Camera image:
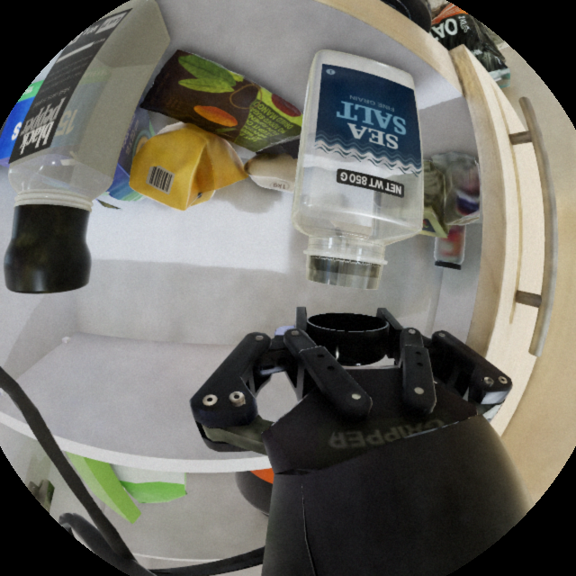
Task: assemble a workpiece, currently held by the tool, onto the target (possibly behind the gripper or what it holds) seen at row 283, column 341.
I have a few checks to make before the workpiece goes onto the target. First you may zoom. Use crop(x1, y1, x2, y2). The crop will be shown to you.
crop(270, 220, 460, 410)
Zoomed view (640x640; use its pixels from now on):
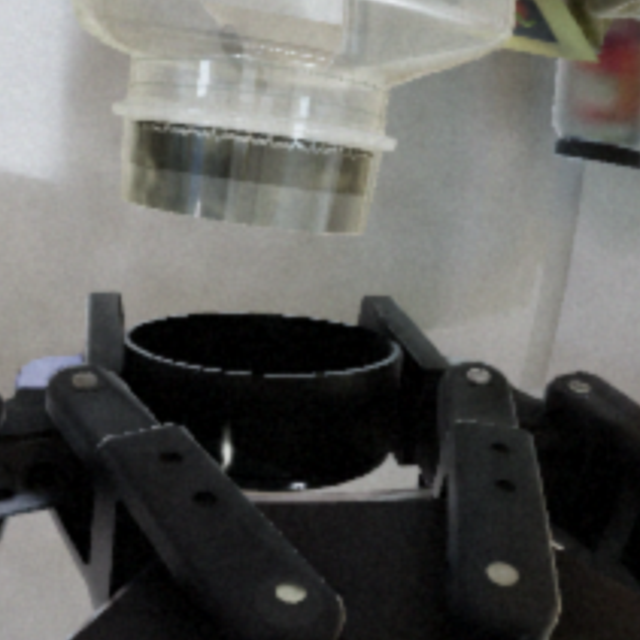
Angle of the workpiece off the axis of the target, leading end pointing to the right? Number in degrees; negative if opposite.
-6
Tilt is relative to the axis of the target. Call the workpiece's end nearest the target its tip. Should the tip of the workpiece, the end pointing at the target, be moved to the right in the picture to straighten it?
Yes
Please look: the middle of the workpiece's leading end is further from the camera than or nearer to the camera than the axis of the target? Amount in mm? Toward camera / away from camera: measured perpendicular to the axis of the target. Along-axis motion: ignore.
Can't tell exactly from this view: probably between 22.0 mm nearer and 7.0 mm further. A closer look or another angle would help.
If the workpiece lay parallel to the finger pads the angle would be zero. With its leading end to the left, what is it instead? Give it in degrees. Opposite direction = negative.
0
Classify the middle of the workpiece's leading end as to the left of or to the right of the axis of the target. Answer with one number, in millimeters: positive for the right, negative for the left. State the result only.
7.5
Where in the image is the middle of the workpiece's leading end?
[261, 338]
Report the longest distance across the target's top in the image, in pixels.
246 px
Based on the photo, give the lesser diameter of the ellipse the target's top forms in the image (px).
21 px
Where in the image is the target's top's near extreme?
[237, 224]
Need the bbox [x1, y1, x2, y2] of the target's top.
[119, 195, 363, 235]
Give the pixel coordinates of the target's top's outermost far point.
[246, 205]
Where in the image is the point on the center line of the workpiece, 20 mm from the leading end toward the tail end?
[254, 436]
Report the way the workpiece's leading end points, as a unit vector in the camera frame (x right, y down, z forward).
[0.02, -1.00, -0.08]
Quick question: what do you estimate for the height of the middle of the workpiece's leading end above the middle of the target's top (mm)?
22.8 mm
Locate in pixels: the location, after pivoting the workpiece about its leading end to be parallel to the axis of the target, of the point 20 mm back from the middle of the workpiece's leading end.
[243, 434]
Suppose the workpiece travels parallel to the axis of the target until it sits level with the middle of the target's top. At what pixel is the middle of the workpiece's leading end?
[280, 221]
